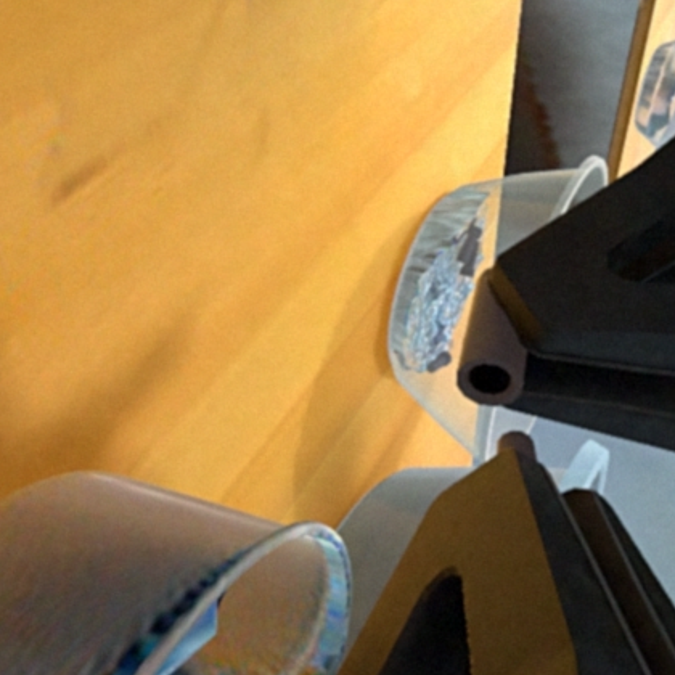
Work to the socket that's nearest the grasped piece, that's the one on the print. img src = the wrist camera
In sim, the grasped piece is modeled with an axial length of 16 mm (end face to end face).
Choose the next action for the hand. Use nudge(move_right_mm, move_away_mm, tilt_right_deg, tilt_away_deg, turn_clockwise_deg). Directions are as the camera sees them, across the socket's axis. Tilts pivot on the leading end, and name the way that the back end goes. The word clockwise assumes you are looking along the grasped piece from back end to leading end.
nudge(-4.5, -2.8, -7, 11, 0)
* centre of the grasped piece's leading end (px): x=515, y=445
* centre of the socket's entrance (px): x=489, y=382
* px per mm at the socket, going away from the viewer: 5.8
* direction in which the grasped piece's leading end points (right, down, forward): [0.03, -0.47, 0.88]
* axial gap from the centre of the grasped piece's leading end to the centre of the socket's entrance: 7.2 mm
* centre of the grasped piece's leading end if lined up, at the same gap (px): x=481, y=423
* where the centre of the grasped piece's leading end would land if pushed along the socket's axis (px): x=521, y=404
